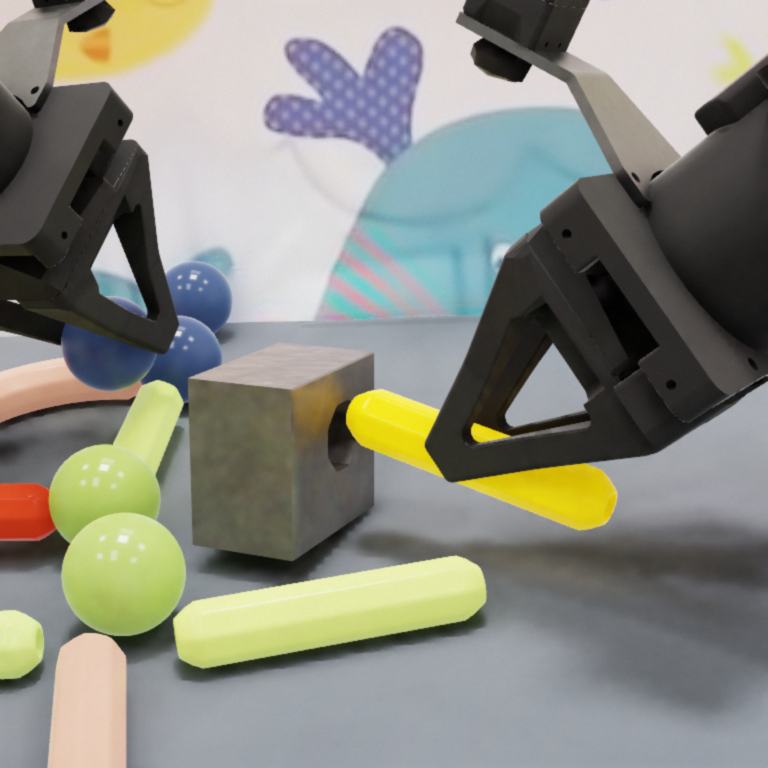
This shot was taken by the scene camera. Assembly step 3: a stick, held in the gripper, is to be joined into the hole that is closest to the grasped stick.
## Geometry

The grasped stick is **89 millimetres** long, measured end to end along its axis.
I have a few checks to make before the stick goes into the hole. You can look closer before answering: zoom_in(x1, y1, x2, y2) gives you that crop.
zoom_in(260, 300, 500, 540)
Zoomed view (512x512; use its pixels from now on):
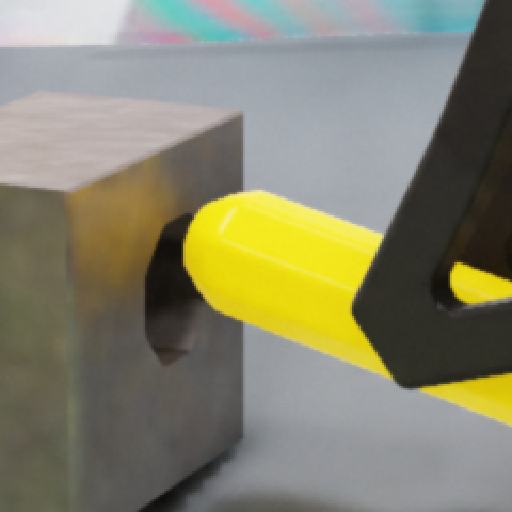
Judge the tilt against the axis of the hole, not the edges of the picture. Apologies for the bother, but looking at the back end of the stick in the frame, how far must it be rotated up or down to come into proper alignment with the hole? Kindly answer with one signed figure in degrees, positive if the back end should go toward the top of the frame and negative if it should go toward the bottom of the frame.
+13°
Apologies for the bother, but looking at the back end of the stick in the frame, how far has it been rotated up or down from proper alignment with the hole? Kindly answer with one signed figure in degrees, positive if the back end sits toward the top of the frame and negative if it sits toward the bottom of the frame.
-13°
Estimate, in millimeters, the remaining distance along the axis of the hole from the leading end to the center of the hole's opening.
4 mm
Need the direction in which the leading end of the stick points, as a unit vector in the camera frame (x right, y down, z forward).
[-0.84, -0.31, 0.44]
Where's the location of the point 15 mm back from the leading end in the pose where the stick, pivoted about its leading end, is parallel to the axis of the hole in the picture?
(295, 247)
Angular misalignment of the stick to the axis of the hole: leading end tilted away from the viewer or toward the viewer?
Away
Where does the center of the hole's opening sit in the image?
(177, 289)
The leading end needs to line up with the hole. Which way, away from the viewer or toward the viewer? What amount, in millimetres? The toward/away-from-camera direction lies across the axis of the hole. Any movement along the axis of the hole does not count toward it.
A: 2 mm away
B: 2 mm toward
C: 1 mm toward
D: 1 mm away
A
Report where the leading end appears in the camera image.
(202, 236)
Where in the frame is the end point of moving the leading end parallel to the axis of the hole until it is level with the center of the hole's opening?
(177, 233)
